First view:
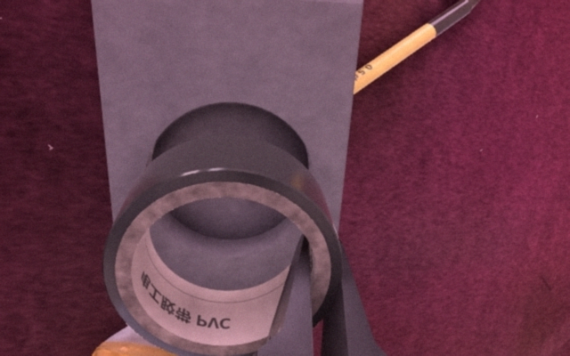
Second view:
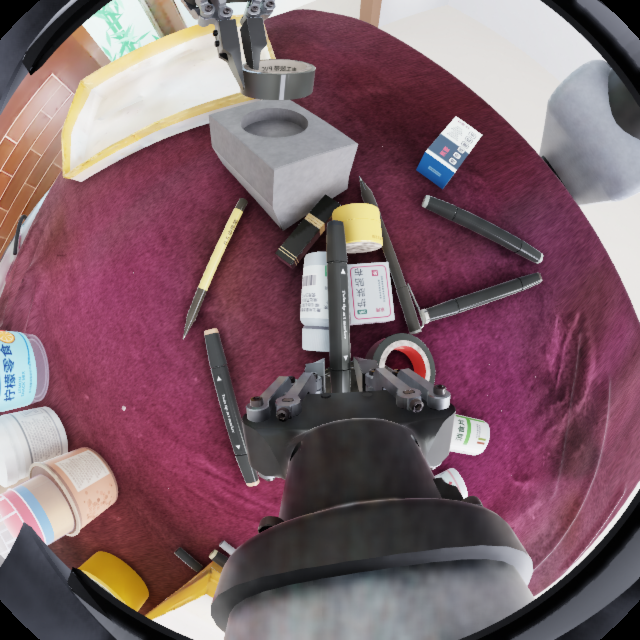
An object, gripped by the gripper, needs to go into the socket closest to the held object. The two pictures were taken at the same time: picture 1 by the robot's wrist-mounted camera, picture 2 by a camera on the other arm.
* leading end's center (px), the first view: [228, 229]
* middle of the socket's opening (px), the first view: [231, 185]
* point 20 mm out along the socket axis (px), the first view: [230, 210]
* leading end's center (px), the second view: [276, 89]
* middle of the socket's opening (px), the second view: [274, 121]
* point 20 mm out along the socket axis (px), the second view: [275, 101]
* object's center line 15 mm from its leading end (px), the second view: [277, 72]
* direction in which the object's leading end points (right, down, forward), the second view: [-0.12, 0.46, 0.88]
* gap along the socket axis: 31 mm
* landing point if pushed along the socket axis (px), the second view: [274, 120]
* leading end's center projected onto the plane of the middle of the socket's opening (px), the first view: [230, 186]

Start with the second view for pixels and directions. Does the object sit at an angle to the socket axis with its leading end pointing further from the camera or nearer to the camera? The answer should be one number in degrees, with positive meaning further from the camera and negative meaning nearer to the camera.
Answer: -4

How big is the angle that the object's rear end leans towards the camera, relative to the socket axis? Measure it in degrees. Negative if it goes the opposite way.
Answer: -4

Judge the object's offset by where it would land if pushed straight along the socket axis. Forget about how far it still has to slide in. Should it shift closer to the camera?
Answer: Yes

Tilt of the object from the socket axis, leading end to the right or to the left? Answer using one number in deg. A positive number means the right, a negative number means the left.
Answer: 1

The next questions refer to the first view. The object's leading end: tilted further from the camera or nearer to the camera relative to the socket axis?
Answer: nearer

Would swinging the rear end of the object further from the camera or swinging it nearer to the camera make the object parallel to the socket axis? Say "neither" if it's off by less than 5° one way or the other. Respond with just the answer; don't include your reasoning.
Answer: neither
